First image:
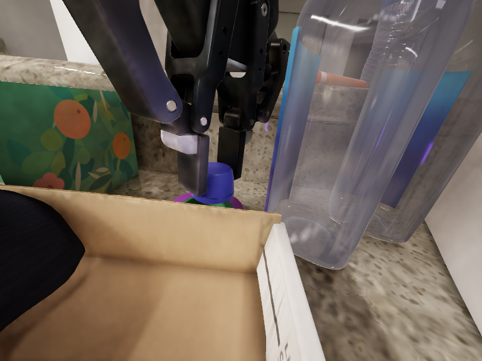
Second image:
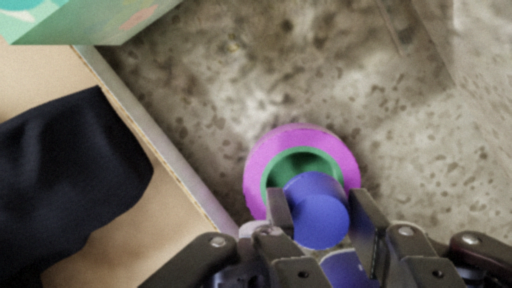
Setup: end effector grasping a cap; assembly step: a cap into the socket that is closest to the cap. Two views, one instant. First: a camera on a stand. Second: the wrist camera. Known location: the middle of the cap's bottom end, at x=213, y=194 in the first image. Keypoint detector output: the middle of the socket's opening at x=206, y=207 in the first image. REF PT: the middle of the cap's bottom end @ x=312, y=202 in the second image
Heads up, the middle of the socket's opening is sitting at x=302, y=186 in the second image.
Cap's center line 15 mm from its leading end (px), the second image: x=317, y=216
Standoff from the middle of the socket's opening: 11.8 mm

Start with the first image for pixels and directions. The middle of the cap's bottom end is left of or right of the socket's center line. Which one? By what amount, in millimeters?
4.9 mm right

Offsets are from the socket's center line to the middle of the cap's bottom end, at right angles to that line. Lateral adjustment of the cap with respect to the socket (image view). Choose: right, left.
Left
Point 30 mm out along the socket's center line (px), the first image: x=206, y=171
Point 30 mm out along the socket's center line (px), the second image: x=310, y=211
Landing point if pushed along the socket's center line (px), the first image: x=212, y=207
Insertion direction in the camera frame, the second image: [0.00, -0.25, 0.97]
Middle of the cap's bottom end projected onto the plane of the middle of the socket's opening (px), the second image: x=308, y=193
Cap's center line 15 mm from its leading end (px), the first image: x=213, y=176

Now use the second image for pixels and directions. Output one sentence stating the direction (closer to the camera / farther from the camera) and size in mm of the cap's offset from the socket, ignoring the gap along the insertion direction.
The cap is 4.4 mm farther from the camera.
